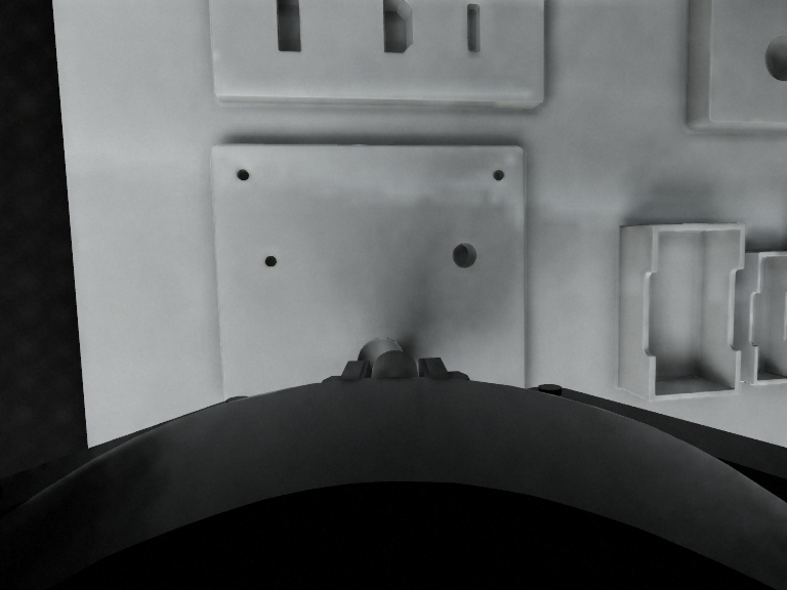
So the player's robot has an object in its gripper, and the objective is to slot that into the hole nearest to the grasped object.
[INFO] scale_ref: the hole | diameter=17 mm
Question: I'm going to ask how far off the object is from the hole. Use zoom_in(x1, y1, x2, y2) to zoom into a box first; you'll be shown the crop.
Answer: zoom_in(330, 300, 450, 420)
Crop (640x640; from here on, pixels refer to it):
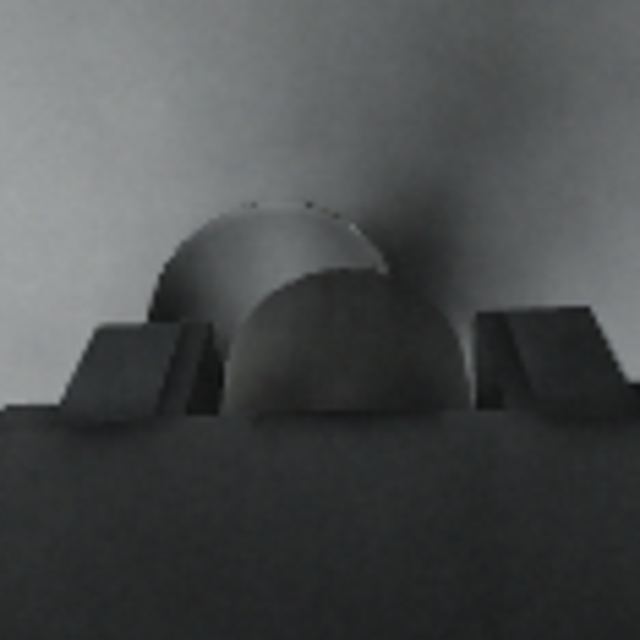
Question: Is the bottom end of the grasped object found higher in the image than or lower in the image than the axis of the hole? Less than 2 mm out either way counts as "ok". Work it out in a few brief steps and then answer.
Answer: Leading end at (346, 384), hole at (275, 328)
Gap along the axis ≈ 6.0 mm
Pushed straight in, it lands at (331, 363)
Its miss has a component of 37.7 px toward the bottom of the picture
Scale that way ≈ 14.48 px/mm
Offset = 37.7 / 14.48 = 2.6 mm
So: Lower
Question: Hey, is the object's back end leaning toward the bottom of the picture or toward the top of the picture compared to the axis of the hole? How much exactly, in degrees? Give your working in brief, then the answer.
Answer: Leading end at (346, 384)
10 mm back along its center line: (347, 433)
If it were straight, that would be at (373, 420)
The difference has a component of 12.4 px toward the bottom of the picture
At about 15.72 px/mm, that's 12.4 / 15.72 = 0.8 mm
Its back end leans asin(0.8 / 10) = 5° that way, so its leading end points toward the top of the picture
So: 5 degrees down
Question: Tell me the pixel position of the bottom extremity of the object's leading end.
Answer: (346, 500)
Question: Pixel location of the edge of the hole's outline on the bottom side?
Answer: (275, 453)
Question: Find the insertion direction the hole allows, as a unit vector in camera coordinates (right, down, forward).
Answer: [-0.16, -0.08, 0.98]
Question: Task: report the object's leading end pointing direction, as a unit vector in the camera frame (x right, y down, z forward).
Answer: [0.00, -0.16, 0.99]
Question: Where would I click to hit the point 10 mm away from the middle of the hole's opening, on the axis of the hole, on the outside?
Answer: (297, 360)
